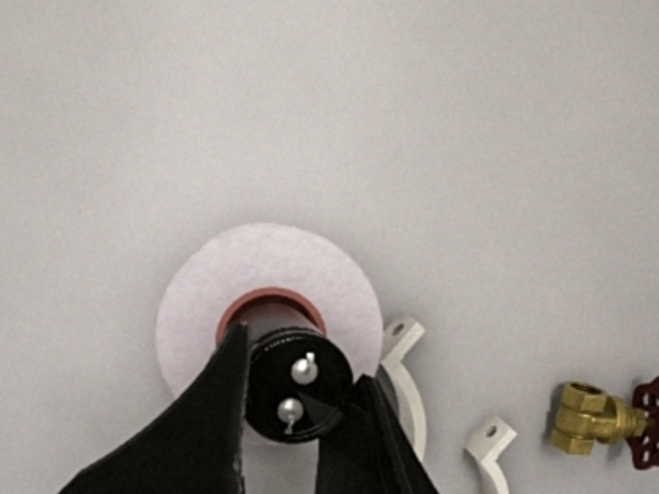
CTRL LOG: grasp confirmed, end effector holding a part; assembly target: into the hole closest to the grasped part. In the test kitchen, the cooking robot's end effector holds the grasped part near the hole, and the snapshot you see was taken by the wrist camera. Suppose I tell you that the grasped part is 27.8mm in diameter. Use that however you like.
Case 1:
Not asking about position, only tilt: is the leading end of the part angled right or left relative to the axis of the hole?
Left

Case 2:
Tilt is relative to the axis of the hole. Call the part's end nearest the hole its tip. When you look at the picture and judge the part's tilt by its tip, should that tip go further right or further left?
The tip should go further right.

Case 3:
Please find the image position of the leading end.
(271, 346)

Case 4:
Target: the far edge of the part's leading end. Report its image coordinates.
(283, 385)

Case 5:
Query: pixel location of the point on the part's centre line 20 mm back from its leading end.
(281, 363)

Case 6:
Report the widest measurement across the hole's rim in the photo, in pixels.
98

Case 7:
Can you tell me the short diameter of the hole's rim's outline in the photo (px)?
94

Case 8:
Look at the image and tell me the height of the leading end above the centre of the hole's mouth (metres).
0.0038

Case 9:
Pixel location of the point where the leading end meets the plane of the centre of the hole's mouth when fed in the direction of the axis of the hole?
(270, 342)

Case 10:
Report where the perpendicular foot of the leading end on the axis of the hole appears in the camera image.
(272, 345)

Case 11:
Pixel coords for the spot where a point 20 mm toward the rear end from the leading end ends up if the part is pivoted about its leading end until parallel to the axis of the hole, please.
(276, 364)

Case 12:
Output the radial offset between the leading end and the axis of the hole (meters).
0.0005
